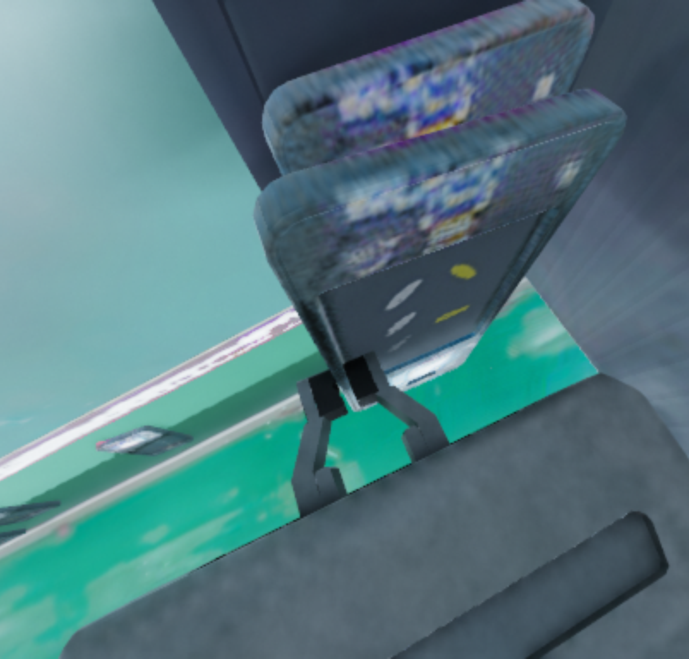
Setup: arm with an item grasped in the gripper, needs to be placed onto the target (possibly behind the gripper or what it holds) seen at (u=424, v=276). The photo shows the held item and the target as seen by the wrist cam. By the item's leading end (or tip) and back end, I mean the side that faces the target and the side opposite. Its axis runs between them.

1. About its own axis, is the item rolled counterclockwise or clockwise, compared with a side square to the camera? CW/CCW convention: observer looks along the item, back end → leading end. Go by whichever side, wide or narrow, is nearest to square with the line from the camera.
Clockwise

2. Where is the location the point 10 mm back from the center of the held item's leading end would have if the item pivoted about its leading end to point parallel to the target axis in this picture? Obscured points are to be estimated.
[422, 339]

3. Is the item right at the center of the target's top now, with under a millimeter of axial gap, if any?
No

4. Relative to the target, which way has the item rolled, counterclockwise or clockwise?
Clockwise

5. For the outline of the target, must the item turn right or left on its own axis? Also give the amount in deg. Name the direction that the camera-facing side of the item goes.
Left, 4°

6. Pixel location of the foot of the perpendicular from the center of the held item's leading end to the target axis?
[442, 306]

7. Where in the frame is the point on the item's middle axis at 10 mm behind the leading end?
[422, 339]

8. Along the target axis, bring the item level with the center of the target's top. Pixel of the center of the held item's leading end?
[396, 291]

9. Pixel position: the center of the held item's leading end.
[412, 321]

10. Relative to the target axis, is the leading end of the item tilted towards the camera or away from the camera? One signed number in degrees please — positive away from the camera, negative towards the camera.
1

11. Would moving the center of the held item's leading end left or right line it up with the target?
Right
